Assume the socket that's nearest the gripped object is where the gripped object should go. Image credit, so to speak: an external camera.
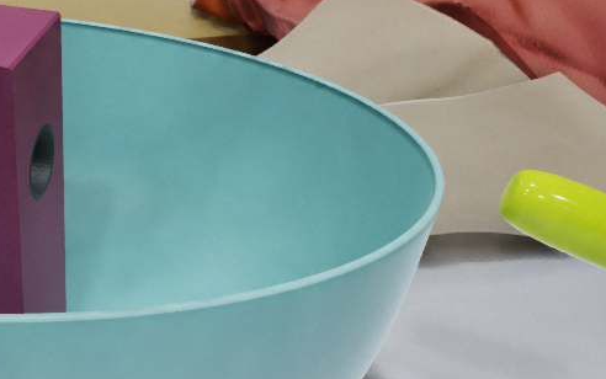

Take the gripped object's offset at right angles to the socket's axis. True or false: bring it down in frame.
True

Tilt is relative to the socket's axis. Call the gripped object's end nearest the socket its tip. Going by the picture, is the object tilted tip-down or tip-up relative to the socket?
tip-up

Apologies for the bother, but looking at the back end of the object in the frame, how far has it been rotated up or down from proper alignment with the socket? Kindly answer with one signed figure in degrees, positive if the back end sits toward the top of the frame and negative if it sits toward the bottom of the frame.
-15°

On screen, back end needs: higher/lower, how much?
Higher, 15°

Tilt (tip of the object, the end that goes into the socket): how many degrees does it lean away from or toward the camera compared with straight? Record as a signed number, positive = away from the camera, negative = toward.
-2°

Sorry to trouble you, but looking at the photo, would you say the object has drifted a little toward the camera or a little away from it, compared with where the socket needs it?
toward

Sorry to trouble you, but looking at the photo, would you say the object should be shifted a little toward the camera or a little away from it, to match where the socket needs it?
away
